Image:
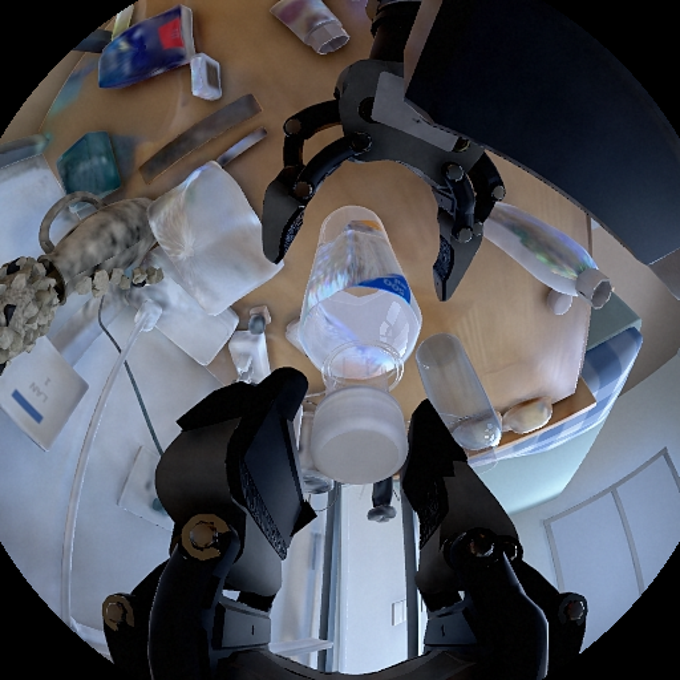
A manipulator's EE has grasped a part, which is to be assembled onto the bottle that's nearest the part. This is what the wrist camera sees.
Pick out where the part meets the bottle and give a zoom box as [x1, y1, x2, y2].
[290, 300, 470, 480]
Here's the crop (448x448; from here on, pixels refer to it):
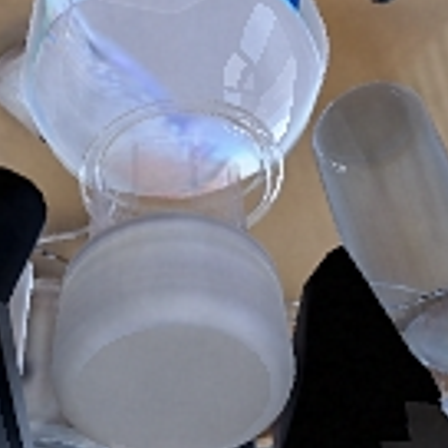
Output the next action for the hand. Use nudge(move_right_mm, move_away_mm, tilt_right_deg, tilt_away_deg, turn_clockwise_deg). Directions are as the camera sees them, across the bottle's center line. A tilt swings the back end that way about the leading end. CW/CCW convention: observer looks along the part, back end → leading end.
nudge(0.1, 2.5, 0, 15, 0)
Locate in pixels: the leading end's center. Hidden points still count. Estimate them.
(170, 300)
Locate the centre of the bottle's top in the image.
(169, 254)
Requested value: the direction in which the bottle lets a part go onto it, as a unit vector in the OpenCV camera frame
[0.02, -0.62, 0.78]
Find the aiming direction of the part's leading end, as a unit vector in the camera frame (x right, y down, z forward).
[0.04, -0.40, 0.91]
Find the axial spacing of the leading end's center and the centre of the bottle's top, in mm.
9.9
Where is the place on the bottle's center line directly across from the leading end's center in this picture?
(171, 310)
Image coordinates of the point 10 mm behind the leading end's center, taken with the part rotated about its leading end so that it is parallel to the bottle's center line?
(172, 364)
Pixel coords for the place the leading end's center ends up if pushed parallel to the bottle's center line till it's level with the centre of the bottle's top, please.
(168, 244)
